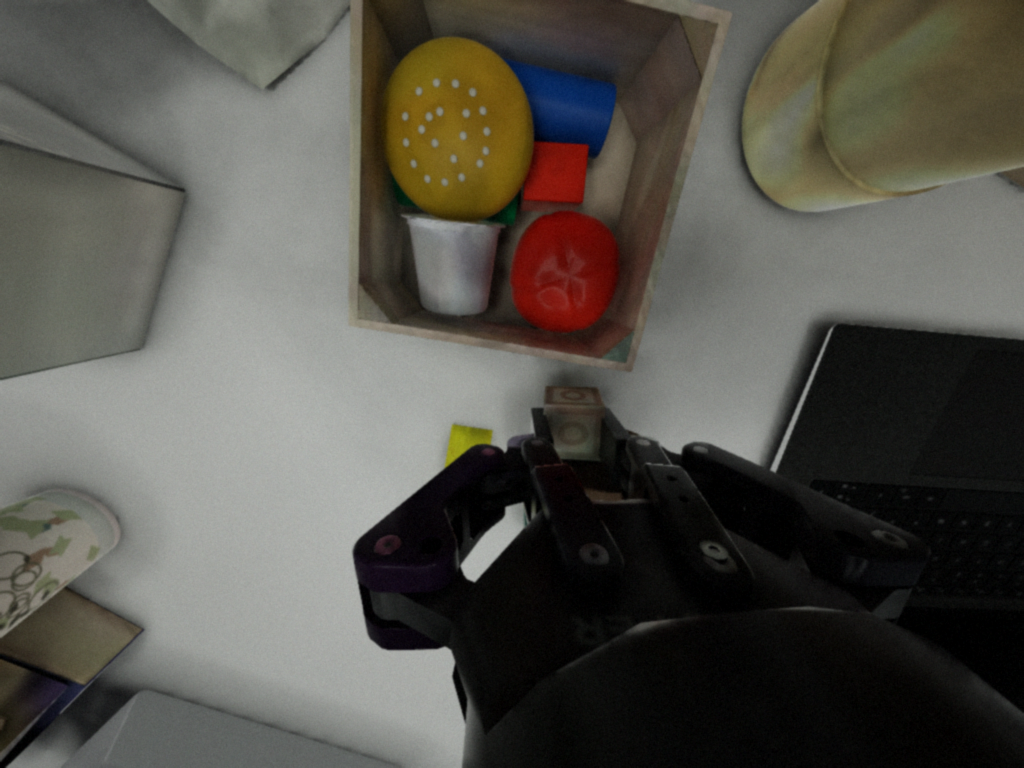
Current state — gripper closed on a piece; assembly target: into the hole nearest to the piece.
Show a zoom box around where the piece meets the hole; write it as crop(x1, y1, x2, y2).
crop(450, 340, 660, 550)
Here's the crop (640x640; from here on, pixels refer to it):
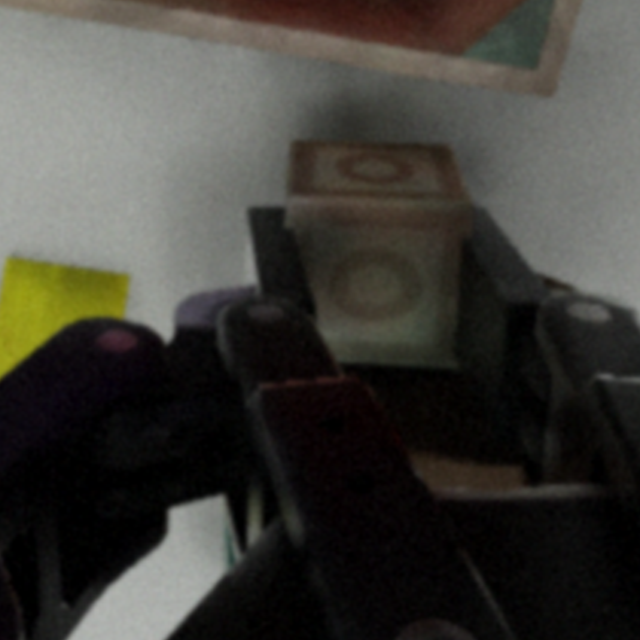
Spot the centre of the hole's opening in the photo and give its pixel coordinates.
[448, 336]
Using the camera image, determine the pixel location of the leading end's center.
[366, 322]
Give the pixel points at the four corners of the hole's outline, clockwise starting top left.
[350, 296], [508, 296], [564, 384], [379, 384]
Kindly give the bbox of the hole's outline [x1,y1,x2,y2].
[350, 296, 564, 384]
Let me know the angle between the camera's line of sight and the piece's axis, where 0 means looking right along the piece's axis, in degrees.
61
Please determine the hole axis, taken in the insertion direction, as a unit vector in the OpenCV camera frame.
[0.00, 0.95, 0.32]
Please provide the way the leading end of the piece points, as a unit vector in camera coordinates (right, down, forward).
[0.01, 0.95, 0.32]
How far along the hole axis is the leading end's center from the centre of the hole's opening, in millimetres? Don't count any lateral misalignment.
2.4 mm
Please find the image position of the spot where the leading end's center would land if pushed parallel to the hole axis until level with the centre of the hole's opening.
[365, 334]
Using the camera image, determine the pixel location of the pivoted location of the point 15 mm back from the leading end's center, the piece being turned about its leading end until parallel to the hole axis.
[370, 244]
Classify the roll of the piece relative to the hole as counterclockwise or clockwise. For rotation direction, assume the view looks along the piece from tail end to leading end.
Clockwise
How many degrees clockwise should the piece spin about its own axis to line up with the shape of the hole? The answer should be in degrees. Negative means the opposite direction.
-7
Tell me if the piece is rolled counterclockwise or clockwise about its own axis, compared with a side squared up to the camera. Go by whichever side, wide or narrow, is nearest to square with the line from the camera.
Counterclockwise
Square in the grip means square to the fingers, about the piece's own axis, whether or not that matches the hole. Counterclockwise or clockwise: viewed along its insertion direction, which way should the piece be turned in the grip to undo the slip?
It should be turned counterclockwise in the grip.
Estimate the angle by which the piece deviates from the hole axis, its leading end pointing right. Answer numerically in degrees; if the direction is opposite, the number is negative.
0
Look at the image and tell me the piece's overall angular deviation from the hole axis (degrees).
0
